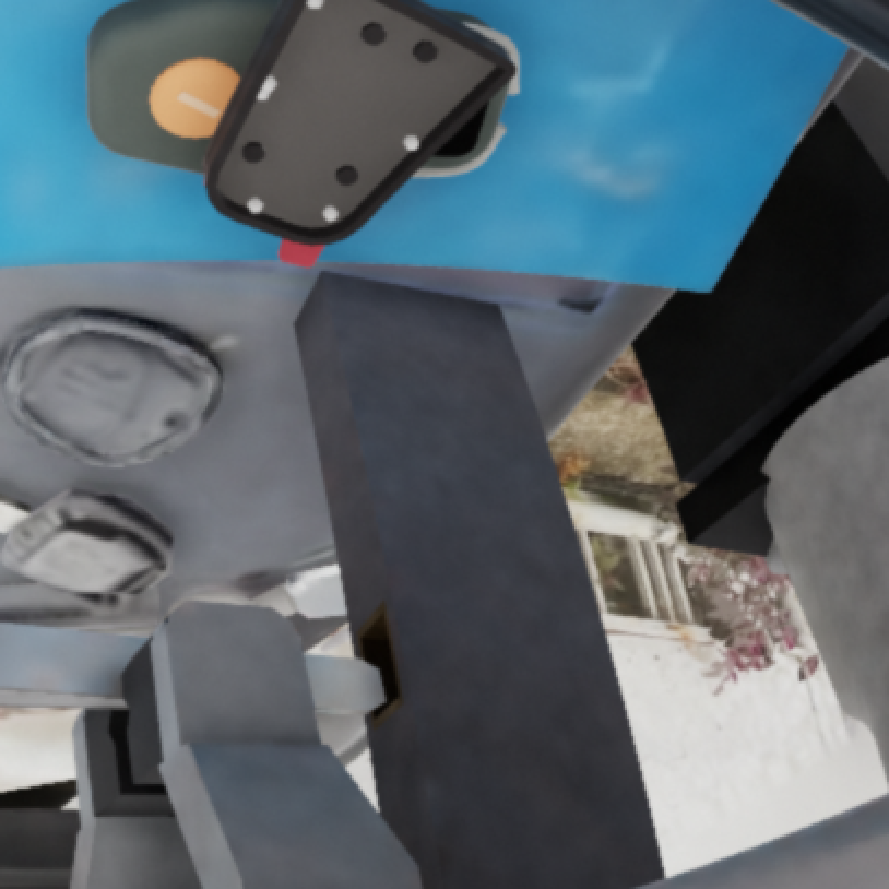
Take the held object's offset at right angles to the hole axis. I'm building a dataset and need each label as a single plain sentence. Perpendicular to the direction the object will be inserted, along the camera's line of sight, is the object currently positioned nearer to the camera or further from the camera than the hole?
It is positioned nearer to the camera.
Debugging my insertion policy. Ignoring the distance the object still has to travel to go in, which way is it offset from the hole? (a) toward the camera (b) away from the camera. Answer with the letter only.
a
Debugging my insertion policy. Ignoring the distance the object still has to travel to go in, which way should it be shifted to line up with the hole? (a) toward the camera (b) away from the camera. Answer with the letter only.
b
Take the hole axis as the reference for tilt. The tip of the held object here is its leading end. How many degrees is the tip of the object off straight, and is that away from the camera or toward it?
10°, away from the camera
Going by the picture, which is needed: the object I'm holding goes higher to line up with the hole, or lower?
higher
